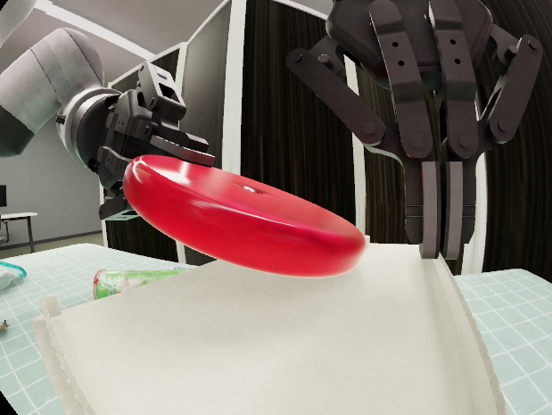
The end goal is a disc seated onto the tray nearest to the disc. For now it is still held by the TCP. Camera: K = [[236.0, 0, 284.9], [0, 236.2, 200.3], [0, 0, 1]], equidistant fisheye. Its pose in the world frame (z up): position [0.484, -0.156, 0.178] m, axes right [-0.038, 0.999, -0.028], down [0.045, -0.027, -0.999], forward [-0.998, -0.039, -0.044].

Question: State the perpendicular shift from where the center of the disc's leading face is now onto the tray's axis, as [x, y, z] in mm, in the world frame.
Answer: [21.9, 23.3, 0.0]
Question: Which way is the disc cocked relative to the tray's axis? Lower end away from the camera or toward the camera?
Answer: Away
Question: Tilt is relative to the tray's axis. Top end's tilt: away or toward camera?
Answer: toward
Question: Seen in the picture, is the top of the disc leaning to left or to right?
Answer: right
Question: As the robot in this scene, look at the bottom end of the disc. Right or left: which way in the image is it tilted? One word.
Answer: left
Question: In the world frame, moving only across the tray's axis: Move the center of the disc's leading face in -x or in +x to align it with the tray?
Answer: +x
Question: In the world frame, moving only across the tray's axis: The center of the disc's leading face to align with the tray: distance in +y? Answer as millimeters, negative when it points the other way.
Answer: 23.3
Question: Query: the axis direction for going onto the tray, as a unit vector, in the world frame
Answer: [0.00, 0.00, -1.00]
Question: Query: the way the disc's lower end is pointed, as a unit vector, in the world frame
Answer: [-0.06, -0.37, -0.93]
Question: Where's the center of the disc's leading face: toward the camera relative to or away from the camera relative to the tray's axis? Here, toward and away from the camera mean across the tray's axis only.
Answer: Away
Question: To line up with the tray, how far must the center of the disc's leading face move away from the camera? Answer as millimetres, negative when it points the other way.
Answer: -24.4
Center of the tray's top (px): (302, 287)
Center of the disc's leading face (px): (243, 216)
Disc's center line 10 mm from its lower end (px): (250, 194)
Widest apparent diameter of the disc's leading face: 243 px
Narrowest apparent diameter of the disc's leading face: 71 px
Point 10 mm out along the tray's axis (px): (302, 258)
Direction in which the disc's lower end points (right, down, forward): [-0.34, 0.93, 0.12]
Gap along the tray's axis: 21.5 mm
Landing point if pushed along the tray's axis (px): (245, 266)
